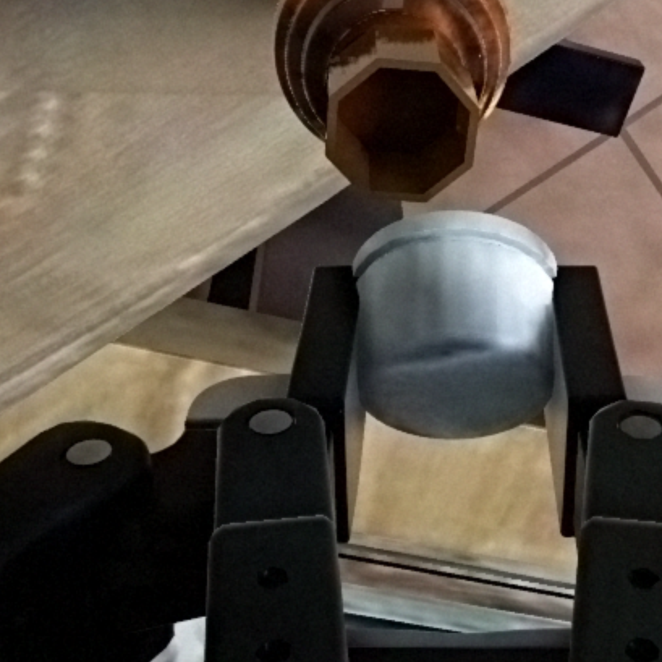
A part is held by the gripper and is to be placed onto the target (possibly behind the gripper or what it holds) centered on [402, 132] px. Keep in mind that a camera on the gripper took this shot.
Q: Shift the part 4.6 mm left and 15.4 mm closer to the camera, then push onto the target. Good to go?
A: Not yet. Swing the part's back end 7 degrees right and 25 degrees closer to the camera, pivoting on its leading end. Then make that move, and slide it straight on.
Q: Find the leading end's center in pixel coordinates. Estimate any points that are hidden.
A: (454, 274)
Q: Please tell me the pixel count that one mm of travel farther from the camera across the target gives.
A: 6.2
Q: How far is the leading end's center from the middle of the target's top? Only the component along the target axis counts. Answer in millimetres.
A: 18.7 mm
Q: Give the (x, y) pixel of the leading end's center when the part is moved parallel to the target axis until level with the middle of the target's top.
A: (445, 218)
